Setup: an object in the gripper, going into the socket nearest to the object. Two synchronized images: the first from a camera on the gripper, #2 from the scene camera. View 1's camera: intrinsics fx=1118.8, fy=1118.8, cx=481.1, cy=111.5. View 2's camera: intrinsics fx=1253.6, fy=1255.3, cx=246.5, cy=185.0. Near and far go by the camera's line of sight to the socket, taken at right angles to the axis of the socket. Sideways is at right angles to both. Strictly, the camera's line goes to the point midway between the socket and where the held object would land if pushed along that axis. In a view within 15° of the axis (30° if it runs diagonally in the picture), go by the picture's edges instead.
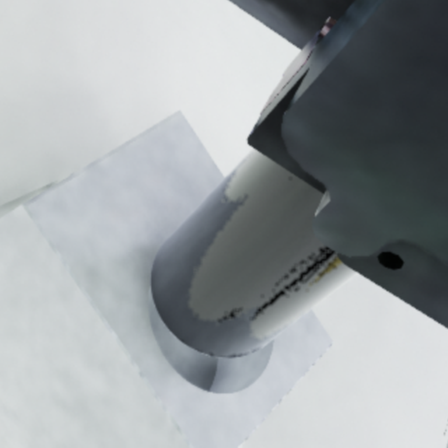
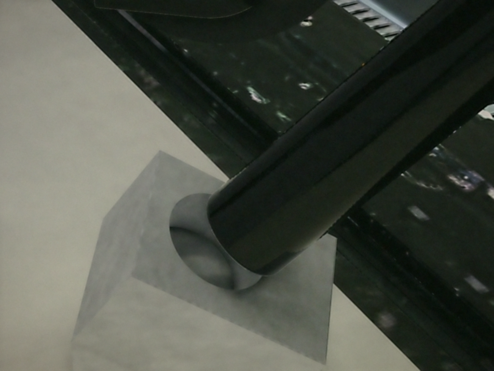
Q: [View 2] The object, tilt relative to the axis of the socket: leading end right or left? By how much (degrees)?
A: 5° left
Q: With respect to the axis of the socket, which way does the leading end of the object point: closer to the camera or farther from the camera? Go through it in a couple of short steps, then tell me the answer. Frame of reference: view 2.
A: Leading end at (241, 236)
50 mm back along its center line: (344, 150)
If it were straight, that would be at (320, 155)
The difference has a component of 24.6 px farther from the camera
At about 1.88 px/mm, that's 24.6 / 1.88 = 13.1 mm
Its back end leans asin(13.1 / 50) = 15° that way, so its leading end points closer to the camera
Answer: Closer
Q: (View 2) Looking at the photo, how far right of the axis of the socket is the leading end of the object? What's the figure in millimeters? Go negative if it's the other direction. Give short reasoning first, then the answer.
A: Leading end at (241, 236), socket at (218, 240)
Gap along the axis ≈ 6.5 mm
Pushed straight in, it lands at (232, 245)
Its miss has a component of 13.2 px right
Scale that way ≈ 2.85 px/mm
Offset = 13.2 / 2.85 = 4.6 mm
Answer: +4.6
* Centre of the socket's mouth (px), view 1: (214, 315)
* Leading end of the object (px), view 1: (217, 290)
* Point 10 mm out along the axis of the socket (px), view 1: (240, 303)
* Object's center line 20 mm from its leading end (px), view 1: (252, 259)
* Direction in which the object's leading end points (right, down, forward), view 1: [-0.56, 0.48, 0.68]
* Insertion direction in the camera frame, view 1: [-0.77, 0.40, 0.50]
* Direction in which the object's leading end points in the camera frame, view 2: [-0.68, 0.58, 0.44]
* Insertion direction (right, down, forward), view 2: [-0.51, 0.55, 0.66]
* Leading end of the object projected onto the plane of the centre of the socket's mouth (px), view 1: (201, 298)
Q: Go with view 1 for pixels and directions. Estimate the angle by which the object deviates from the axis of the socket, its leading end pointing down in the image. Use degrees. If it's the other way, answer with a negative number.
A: +9
